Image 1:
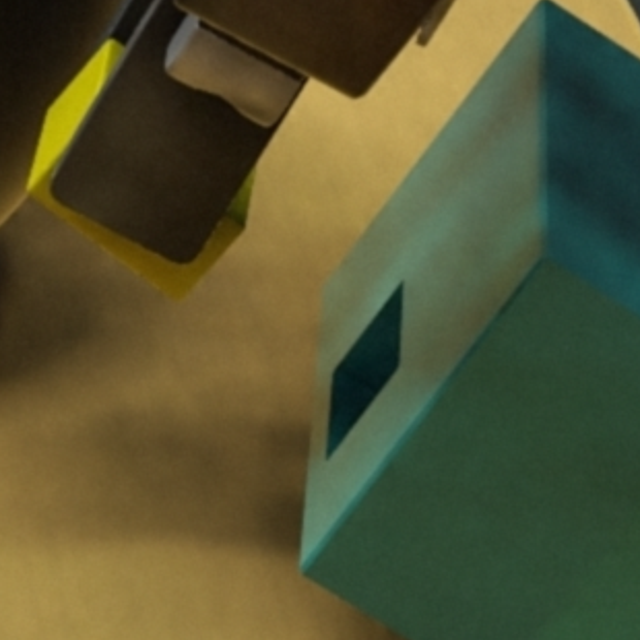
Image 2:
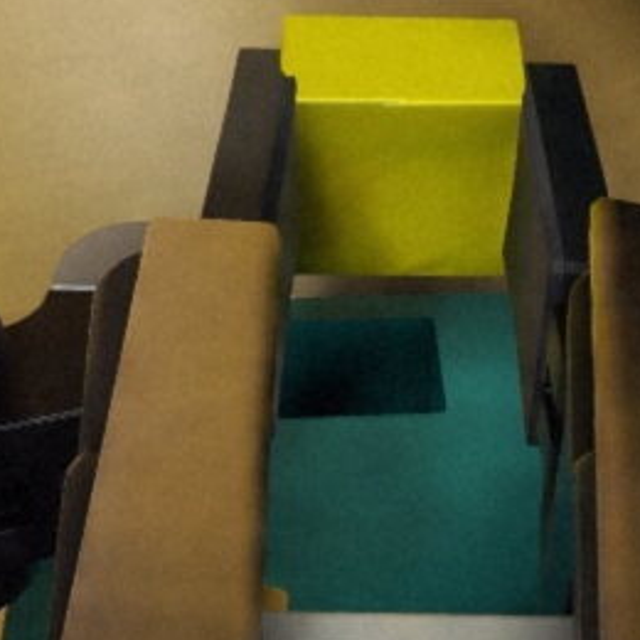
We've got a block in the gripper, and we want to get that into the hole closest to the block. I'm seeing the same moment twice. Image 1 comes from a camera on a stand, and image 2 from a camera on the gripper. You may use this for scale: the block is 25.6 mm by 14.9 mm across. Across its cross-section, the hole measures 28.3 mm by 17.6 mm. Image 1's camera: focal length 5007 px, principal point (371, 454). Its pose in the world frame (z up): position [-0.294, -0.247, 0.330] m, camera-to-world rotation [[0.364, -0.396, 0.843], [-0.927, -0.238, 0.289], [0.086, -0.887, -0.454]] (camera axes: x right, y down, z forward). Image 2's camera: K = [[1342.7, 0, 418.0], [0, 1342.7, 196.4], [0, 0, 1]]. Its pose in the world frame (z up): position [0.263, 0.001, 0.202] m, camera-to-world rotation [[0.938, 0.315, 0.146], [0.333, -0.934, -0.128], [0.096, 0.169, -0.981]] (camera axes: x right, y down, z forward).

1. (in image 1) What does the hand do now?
Tilt the block's back end 4 degrees toward the bottom of the picture, pivoting on its leading end. Roll it 3 degrees counterclockwise, as seen from its back end. Shift the block 6.2 mm toward the bottom of the picture and 4.7 mm to the near side. Then slide it straight in.
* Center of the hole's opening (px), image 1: (365, 369)
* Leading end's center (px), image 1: (220, 224)
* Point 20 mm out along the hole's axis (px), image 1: (243, 293)
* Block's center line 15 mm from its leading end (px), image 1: (133, 160)
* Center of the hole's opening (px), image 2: (334, 366)
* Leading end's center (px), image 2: (393, 231)
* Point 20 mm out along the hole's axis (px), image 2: (335, 253)
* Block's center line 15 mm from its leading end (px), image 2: (398, 136)
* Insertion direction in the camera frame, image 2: [-0.04, 0.78, 0.63]
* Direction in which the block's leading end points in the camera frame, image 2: [-0.05, 0.72, 0.69]
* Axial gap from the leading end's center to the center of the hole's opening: 26.7 mm
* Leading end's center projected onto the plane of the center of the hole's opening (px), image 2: (386, 386)
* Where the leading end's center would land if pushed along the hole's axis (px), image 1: (382, 327)
